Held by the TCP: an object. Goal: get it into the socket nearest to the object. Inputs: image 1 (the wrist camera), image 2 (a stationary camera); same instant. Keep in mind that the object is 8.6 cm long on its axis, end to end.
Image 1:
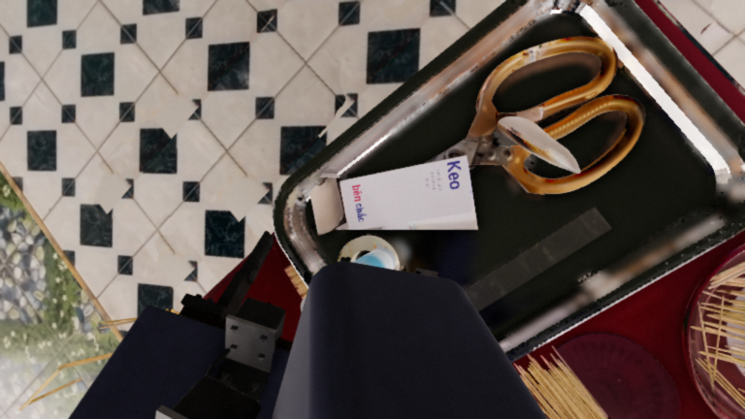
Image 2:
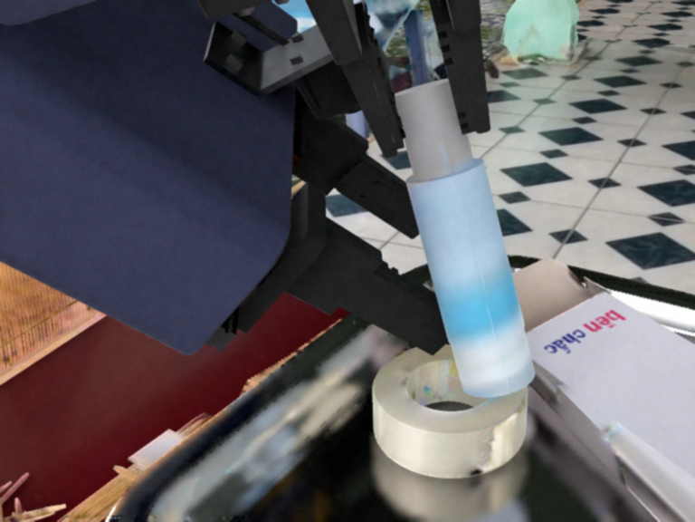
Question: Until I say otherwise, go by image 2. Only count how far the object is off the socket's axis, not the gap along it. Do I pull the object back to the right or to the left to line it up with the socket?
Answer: left

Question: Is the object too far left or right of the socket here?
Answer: right

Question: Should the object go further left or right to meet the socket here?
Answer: left

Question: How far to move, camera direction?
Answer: 10.0 mm away from the camera.

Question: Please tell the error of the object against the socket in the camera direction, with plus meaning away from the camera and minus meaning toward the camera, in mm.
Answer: -10.0 mm

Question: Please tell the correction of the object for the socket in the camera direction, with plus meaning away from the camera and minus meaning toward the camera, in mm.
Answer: +10.0 mm

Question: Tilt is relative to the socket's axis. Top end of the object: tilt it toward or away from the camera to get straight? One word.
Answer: toward

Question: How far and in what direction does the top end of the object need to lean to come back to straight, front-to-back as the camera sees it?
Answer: 9° toward the camera

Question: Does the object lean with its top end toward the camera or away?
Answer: away

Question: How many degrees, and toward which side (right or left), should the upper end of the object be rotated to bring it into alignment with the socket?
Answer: 15° to the right
